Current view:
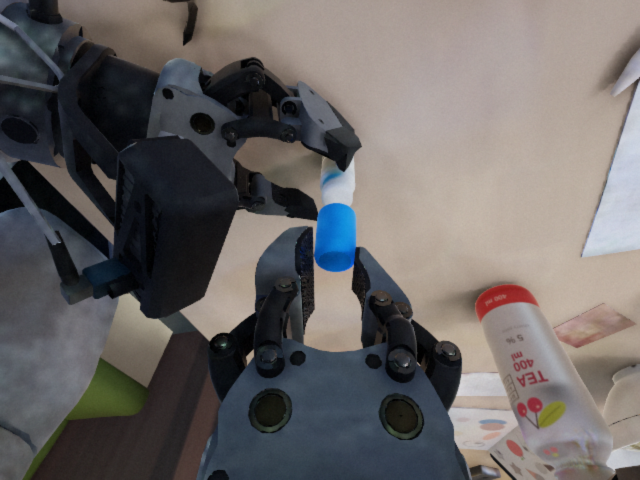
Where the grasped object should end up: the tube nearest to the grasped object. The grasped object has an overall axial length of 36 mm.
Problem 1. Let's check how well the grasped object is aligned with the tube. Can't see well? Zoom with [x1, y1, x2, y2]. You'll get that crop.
[300, 160, 440, 300]
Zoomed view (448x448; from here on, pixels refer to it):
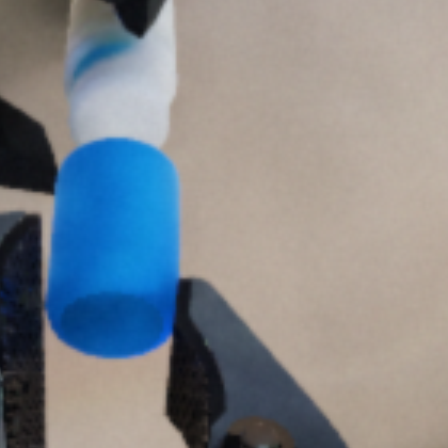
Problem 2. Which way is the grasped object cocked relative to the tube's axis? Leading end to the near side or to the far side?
Near side
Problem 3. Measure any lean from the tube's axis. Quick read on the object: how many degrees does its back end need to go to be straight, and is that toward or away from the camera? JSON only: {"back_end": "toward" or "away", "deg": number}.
{"back_end": "toward", "deg": 6}
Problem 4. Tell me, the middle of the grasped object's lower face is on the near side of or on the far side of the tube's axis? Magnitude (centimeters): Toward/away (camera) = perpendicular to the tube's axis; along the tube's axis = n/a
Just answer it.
Near side, 0.06 cm
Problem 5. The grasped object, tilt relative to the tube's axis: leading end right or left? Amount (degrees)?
Right, 1°
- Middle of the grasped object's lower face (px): (117, 183)
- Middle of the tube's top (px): (118, 126)
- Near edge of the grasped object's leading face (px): (118, 136)
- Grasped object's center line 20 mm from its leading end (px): (114, 257)
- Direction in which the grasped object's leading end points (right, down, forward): [0.06, -0.74, 0.67]
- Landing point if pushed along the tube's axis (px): (119, 124)
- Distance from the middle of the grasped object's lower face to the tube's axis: 0.06 cm
